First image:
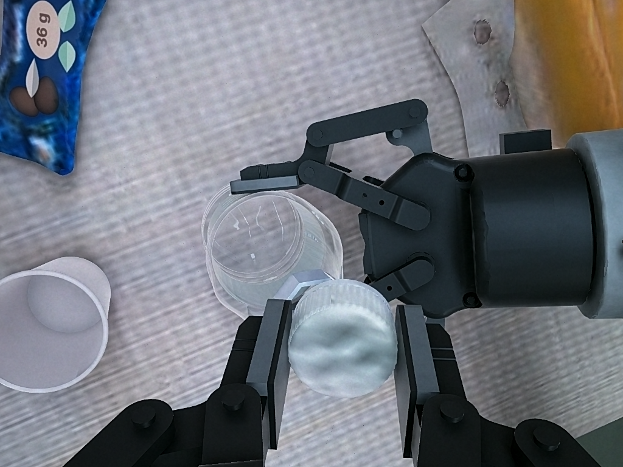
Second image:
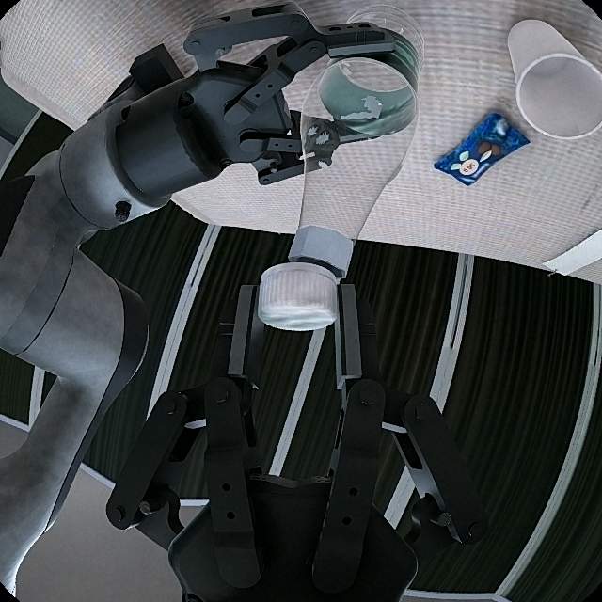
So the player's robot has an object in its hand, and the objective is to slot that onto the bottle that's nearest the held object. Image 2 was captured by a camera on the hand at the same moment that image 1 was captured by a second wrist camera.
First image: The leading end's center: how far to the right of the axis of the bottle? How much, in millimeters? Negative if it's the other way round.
6

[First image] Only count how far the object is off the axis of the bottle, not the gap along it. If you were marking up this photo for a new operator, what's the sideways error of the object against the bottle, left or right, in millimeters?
Right, 6 mm
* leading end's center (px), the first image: (343, 324)
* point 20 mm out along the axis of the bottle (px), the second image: (303, 313)
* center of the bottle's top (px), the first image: (319, 317)
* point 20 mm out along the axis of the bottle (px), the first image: (335, 338)

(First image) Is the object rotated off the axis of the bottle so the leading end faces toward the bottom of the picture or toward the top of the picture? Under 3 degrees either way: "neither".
up

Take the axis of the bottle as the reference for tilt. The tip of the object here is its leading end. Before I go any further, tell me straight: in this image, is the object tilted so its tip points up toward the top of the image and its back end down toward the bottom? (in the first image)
Yes
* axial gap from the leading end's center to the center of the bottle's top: 8 mm
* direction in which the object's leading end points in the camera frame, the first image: [0.07, -0.37, 0.93]

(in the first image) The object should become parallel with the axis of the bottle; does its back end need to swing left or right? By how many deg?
right, 16.2 degrees

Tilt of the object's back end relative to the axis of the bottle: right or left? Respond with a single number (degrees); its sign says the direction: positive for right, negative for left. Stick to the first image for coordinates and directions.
-16.2
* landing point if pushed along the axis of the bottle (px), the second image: (303, 264)
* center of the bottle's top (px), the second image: (317, 268)
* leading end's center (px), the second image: (298, 281)
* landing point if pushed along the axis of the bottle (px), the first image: (336, 316)

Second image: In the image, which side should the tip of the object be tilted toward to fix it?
Right

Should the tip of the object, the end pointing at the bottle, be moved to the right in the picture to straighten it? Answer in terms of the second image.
Yes

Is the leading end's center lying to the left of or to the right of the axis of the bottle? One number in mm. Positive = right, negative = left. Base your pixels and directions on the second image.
-6

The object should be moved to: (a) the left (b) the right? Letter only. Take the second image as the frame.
b
